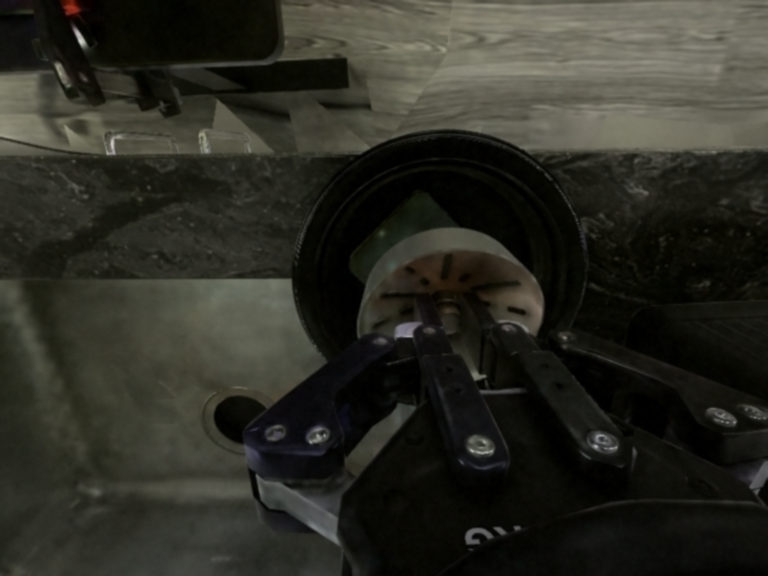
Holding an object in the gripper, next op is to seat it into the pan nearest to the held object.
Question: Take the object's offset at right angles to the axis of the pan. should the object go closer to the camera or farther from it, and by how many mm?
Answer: farther from the camera, 9.5 mm
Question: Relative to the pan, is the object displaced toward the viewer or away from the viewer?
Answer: Toward the viewer
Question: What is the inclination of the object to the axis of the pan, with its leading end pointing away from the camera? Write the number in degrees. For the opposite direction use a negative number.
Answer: -16
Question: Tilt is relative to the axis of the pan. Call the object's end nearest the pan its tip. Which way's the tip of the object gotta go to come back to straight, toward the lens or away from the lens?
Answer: Away
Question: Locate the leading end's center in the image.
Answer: [441, 296]
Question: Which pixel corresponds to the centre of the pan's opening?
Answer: [437, 291]
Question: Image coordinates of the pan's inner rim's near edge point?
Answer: [397, 165]
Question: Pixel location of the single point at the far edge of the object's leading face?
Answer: [458, 346]
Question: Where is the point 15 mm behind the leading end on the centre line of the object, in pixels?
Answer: [446, 315]
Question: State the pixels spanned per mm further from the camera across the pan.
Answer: 1.5
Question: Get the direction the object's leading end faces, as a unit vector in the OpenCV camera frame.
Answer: [-0.03, -0.60, 0.80]
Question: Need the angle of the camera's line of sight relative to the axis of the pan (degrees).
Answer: 23
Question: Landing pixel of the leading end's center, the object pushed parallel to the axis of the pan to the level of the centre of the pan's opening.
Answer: [435, 277]
